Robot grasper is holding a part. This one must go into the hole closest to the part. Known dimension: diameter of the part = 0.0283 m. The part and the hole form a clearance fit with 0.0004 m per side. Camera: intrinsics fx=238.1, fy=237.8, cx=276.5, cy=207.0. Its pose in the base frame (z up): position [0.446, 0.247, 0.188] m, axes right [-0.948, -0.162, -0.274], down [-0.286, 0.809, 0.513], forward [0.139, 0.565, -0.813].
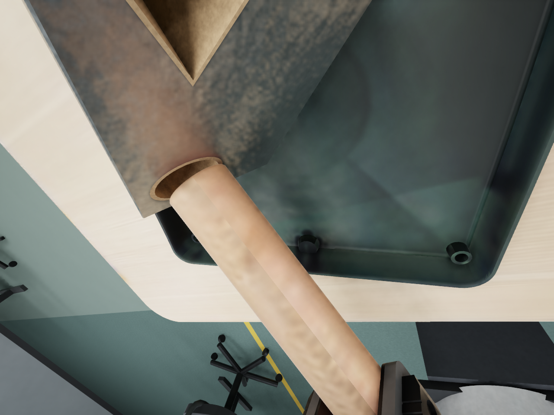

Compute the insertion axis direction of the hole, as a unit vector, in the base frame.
[0.76, -0.54, -0.37]

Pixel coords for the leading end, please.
(197, 183)

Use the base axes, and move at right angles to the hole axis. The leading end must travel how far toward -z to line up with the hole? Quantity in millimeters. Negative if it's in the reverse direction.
-1.5

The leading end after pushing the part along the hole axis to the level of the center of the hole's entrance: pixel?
(194, 176)

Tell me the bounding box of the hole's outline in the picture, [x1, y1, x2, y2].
[154, 159, 218, 198]

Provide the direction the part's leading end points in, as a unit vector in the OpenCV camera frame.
[-0.61, -0.79, -0.01]

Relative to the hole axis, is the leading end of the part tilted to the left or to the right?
Left

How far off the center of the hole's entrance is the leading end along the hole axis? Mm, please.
3.3 mm

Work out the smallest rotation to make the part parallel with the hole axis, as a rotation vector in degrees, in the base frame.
[4, 7, -1]

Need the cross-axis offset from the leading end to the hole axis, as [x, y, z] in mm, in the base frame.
[1.6, 1.3, 1.5]

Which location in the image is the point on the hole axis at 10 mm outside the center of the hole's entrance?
(200, 199)

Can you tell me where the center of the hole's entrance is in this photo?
(188, 179)

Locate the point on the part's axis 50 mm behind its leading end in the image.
(267, 274)

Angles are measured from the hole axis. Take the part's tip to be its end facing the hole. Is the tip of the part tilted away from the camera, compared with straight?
No

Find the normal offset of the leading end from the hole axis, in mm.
2.5 mm
